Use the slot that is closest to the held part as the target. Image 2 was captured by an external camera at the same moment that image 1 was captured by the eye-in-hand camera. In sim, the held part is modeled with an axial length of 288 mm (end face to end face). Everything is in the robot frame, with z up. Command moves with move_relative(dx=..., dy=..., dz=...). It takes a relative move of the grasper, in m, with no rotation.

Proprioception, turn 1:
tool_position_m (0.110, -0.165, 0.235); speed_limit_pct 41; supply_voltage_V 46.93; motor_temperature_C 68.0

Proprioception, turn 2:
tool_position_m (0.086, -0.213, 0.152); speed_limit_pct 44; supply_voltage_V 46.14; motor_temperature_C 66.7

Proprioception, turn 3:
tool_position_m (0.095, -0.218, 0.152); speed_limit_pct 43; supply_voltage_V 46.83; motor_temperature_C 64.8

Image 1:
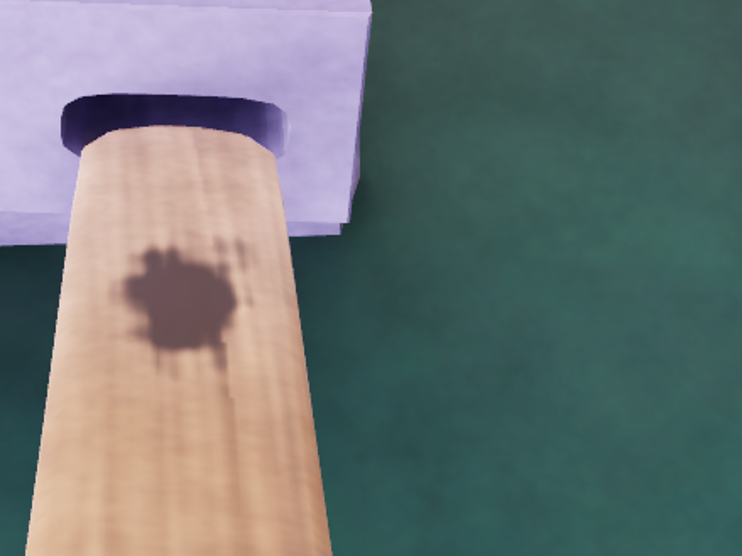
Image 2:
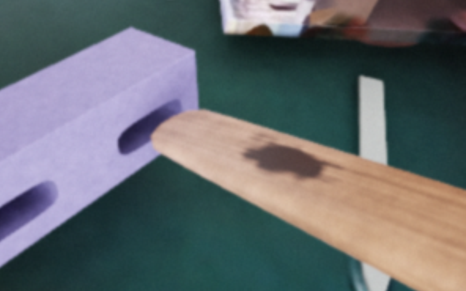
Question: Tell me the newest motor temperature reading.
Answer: 64.8 C

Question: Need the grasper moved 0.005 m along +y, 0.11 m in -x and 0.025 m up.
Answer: move_relative(dx=-0.110, dy=0.005, dz=0.025)

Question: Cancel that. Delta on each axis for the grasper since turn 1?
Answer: (-0.015, -0.053, -0.083)

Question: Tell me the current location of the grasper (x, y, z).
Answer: (0.095, -0.218, 0.152)
